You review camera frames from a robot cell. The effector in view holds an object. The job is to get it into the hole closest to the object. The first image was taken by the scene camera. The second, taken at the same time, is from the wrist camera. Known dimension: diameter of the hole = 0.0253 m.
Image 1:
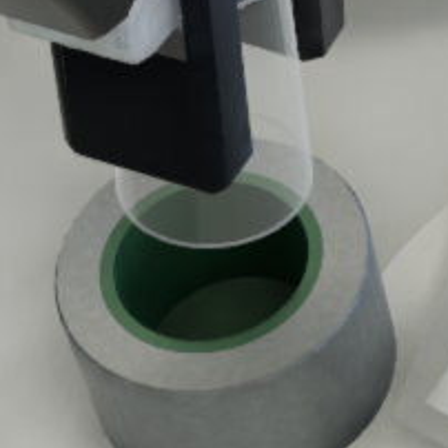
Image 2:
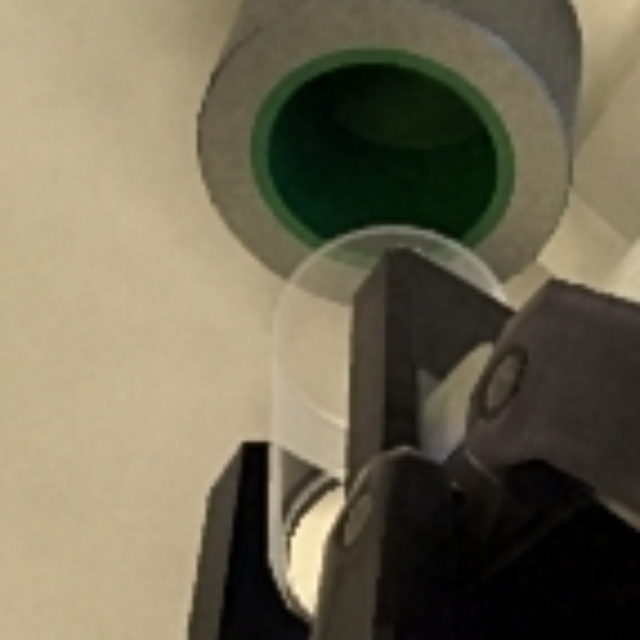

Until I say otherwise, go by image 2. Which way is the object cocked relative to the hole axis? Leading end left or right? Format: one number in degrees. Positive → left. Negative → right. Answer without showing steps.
6
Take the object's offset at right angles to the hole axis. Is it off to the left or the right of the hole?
right
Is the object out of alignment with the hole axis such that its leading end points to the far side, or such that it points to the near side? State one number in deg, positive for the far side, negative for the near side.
9
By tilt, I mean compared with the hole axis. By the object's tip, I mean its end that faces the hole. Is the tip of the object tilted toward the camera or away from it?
away
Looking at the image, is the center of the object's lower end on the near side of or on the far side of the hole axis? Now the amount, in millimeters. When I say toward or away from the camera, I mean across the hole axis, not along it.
4.1 mm to the far side
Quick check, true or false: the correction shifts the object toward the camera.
True
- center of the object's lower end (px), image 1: (214, 179)
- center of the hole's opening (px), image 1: (210, 260)
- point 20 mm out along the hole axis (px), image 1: (180, 163)
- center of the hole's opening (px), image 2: (381, 162)
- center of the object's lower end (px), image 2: (392, 333)
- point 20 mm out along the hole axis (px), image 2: (353, 279)
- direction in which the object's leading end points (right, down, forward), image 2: [-0.02, -0.31, 0.95]
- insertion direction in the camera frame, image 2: [0.11, -0.43, 0.89]
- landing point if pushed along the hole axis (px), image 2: (419, 203)
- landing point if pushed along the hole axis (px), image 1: (245, 284)
